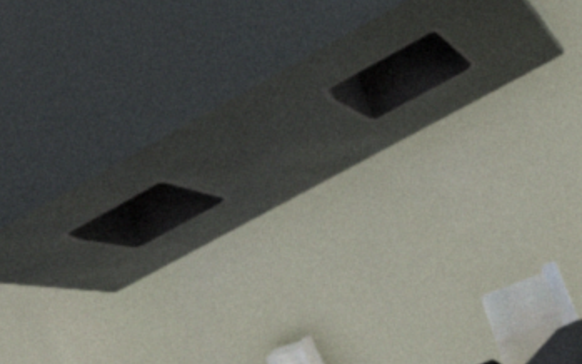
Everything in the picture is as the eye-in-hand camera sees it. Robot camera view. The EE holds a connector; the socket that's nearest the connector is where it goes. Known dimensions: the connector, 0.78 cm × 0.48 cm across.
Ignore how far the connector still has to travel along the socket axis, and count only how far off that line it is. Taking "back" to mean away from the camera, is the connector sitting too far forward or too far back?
too far back
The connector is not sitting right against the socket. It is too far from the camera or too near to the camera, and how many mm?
Too far from the camera, by 4 mm.
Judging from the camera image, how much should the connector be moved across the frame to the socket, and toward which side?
3 mm toward the left
